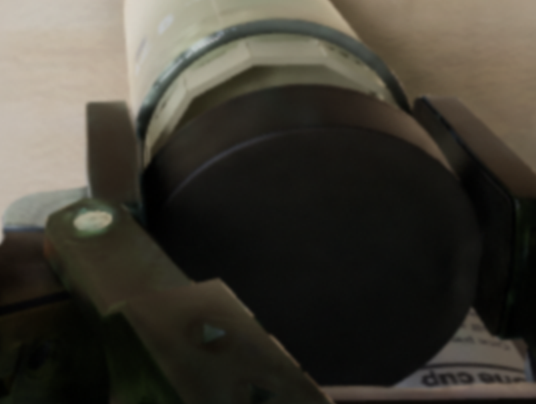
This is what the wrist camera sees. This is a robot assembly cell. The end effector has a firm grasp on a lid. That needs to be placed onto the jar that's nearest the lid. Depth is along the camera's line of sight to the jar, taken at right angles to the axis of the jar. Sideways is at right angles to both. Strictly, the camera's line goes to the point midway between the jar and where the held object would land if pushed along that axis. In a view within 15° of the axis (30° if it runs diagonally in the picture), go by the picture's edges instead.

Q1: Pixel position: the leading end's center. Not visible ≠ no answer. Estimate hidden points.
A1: (289, 229)

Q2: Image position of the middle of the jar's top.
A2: (284, 181)

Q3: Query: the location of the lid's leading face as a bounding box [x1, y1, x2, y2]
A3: [125, 83, 455, 358]

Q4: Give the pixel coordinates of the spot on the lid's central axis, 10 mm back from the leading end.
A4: (305, 271)

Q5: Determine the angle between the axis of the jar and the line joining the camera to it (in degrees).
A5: 29 degrees

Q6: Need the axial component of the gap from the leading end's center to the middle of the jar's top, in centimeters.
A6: 1.0 cm

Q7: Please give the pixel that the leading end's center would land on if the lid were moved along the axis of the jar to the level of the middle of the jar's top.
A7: (277, 197)

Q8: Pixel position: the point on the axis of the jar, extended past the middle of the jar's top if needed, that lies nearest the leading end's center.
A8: (297, 213)

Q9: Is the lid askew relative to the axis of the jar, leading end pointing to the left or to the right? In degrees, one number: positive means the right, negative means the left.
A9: 0

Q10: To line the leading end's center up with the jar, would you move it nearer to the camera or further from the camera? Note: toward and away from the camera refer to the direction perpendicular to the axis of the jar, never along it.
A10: Nearer

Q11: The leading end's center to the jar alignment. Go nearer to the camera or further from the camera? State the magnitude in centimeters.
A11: Nearer, 0.2 cm

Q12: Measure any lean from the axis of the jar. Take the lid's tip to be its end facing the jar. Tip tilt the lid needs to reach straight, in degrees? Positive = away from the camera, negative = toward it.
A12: +7°

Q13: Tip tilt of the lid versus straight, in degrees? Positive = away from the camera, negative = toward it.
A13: -7°

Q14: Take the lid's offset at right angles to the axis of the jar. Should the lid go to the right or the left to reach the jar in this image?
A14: The right

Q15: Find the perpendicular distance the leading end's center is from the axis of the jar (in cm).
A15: 0.3 cm
